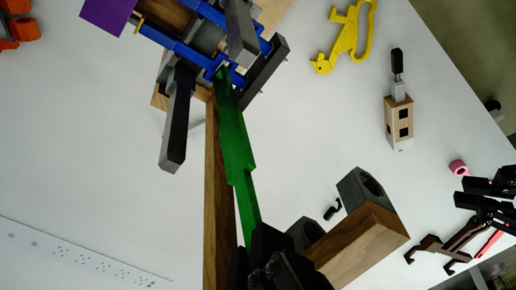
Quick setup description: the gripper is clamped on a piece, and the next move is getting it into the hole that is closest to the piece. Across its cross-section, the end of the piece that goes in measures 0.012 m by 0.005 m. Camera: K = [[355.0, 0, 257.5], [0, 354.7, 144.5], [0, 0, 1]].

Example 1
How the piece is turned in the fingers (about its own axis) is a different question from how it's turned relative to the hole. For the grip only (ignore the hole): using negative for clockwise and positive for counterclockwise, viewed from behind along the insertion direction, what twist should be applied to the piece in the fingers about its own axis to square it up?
6.8°

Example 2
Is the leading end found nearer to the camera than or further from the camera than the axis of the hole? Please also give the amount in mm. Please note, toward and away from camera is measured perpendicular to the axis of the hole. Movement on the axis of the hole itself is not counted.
2 mm nearer

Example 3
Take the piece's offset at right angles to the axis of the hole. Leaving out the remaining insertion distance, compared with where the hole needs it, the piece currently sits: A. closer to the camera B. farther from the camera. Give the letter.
A

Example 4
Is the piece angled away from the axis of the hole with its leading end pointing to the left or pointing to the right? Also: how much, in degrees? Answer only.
4.5 degrees left

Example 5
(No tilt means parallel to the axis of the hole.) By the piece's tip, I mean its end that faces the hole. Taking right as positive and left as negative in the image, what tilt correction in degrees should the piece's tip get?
4.5°

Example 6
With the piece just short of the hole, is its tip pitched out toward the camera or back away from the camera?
Out toward the camera

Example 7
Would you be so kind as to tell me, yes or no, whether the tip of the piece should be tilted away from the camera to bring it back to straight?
Yes

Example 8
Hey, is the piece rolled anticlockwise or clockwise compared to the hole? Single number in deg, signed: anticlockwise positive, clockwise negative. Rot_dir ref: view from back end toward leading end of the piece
-7.4

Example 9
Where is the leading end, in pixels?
(219, 69)

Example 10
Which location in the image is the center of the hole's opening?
(220, 71)

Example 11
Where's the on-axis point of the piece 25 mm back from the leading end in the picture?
(223, 88)

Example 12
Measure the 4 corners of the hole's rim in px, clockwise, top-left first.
(223, 58), (232, 64), (218, 83), (209, 79)

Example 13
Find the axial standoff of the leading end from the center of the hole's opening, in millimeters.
1

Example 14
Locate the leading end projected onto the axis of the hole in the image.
(220, 72)

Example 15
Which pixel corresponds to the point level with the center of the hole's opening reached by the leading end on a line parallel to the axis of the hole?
(219, 68)
